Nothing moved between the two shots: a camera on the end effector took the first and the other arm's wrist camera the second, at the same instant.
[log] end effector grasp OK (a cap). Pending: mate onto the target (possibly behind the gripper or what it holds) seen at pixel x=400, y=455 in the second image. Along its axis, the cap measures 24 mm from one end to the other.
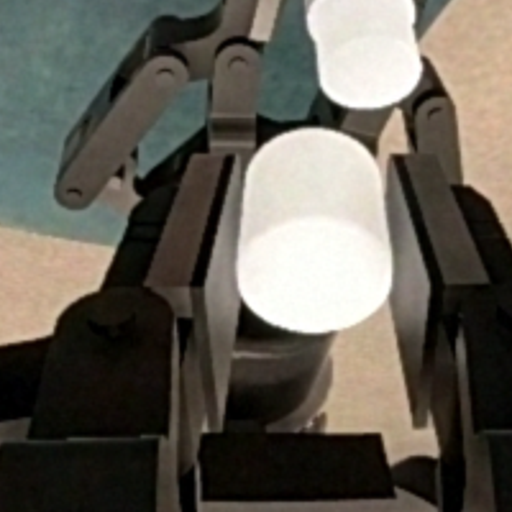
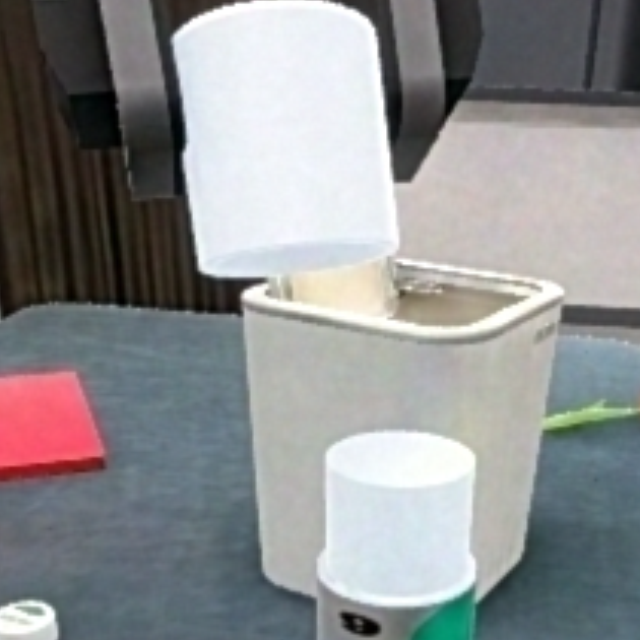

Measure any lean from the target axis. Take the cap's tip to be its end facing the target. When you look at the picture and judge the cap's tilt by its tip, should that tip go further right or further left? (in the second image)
The tip should go further left.

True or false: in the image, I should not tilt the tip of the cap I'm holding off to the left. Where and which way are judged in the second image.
False

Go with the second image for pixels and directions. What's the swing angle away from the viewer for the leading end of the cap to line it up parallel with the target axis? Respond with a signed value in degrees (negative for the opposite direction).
19

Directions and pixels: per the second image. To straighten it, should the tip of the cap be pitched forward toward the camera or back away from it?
The tip should be pitched back away from the camera.

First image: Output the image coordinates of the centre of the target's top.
(370, 75)

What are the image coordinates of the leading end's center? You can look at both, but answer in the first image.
(313, 186)

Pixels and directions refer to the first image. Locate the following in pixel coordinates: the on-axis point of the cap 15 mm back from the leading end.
(314, 241)

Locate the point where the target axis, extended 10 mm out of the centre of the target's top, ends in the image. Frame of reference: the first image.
(377, 114)

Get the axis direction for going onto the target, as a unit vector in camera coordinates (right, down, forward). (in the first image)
[-0.08, -0.84, 0.54]

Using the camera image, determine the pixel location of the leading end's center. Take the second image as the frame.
(300, 260)

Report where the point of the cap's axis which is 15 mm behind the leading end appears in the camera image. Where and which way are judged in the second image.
(282, 125)

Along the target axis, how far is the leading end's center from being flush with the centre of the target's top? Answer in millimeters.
25.7 mm

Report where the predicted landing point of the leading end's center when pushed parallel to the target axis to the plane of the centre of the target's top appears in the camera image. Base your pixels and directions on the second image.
(304, 463)

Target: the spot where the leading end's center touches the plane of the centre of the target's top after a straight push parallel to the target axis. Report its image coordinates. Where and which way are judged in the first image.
(304, 78)

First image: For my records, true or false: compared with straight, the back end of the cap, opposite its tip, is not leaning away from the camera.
True

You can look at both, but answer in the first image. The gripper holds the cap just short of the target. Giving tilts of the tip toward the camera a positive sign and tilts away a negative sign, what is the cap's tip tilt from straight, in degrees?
-20°

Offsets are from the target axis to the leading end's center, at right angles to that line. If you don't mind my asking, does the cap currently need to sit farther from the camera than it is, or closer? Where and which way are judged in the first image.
farther

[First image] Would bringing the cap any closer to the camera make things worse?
Yes

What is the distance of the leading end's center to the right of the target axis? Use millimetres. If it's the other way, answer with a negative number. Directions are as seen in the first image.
-13.1

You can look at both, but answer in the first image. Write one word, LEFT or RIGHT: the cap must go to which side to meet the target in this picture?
RIGHT
